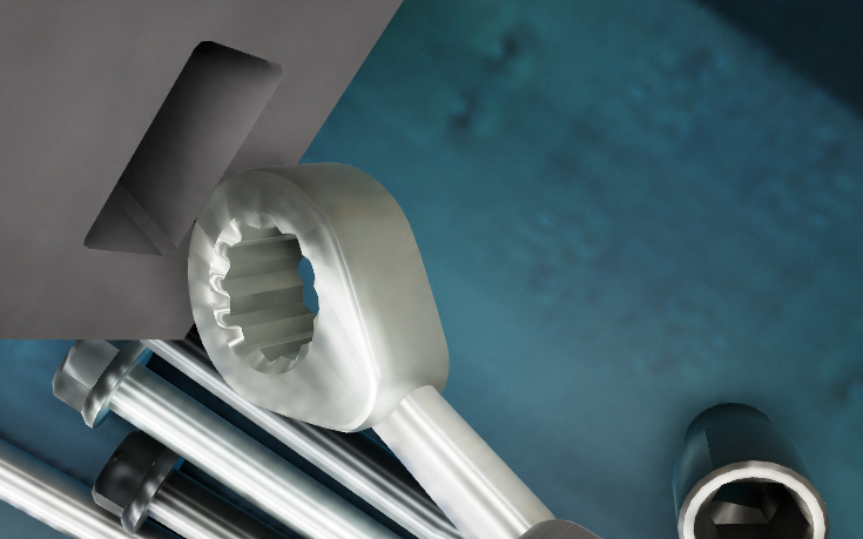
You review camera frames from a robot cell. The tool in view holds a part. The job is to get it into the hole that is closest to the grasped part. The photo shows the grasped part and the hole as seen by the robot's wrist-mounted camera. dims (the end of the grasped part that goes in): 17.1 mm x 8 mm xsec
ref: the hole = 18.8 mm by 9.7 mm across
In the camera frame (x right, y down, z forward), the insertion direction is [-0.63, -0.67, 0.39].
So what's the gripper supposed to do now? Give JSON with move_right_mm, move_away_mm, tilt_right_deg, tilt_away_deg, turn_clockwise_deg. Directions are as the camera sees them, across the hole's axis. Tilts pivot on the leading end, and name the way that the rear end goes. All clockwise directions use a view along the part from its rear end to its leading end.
{"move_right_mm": -0.1, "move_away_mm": 0.0, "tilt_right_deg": 0, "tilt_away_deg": 0, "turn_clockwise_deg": 14}
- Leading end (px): (236, 211)
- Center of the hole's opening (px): (185, 157)
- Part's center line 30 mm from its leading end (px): (504, 506)
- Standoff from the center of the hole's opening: 7 mm
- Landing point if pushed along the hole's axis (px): (186, 156)
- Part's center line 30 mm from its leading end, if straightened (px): (506, 504)
